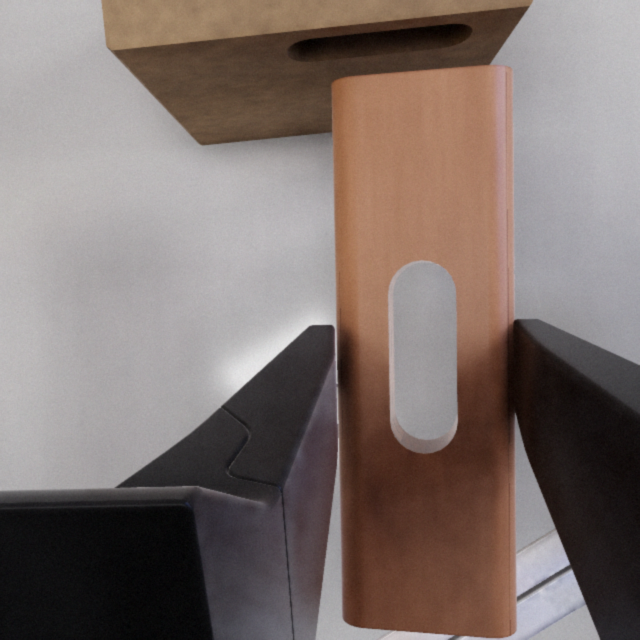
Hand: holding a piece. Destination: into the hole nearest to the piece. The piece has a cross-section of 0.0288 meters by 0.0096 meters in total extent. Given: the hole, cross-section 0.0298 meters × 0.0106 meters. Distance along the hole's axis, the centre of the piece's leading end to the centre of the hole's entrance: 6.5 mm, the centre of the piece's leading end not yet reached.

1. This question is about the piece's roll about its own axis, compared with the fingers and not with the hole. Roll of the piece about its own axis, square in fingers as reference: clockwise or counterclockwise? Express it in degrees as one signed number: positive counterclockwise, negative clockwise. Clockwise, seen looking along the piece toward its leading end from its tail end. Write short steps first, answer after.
Across its leading end, its midline runs from [332, 86] to [512, 72]
Square in the fingers, that would run from [331, 82] to [509, 77]
So it's rolled about 10° counterclockwise
So: 10

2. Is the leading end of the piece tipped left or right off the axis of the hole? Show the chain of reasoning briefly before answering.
Leading end at [420, 79]
50 mm back along its center line: [424, 387]
If it were straight, that would be at [447, 386]
The difference has a component of 22.8 px left
At about 6.15 px/mm, that's 22.8 / 6.15 = 3.7 mm
Its tail end leans asin(3.7 / 50) = 4° that way, so its leading end points right
So: Right

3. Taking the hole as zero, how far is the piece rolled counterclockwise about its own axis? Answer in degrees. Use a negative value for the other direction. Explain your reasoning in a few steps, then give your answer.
Across its leading end, its midline runs from [332, 86] to [512, 72]
Matched to the hole, that would run from [331, 82] to [509, 77]
So it's rolled about 10° counterclockwise
So: 10
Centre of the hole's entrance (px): [378, 43]
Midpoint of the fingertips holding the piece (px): [410, 353]
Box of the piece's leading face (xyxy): [331, 64, 512, 92]
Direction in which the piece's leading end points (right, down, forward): [-0.02, -1.00, -0.05]
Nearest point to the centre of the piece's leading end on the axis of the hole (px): [382, 84]
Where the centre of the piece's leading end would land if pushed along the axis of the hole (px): [416, 38]
